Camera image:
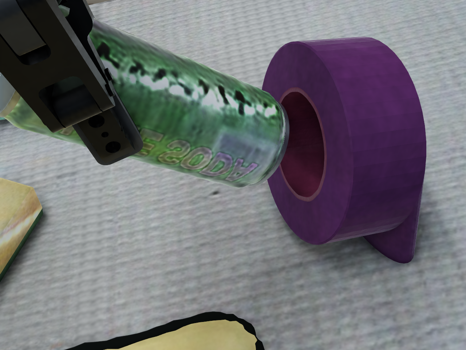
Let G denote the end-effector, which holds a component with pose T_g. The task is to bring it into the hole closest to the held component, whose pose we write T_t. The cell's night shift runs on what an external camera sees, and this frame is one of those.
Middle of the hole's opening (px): (298, 144)
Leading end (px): (257, 142)
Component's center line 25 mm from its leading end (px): (223, 130)
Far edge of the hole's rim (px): (276, 147)
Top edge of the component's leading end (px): (264, 98)
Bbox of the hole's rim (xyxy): [275, 91, 324, 196]
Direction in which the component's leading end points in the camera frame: [0.78, 0.23, 0.59]
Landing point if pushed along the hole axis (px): (298, 136)
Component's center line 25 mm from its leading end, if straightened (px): (216, 147)
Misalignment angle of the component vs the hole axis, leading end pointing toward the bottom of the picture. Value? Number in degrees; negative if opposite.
21
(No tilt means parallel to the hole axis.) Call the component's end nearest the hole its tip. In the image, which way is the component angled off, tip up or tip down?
Tip down
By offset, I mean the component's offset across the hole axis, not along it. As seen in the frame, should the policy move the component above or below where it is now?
Below
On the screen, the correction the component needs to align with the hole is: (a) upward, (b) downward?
(b) downward
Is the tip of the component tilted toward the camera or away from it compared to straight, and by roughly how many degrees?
Away from the camera, 19°
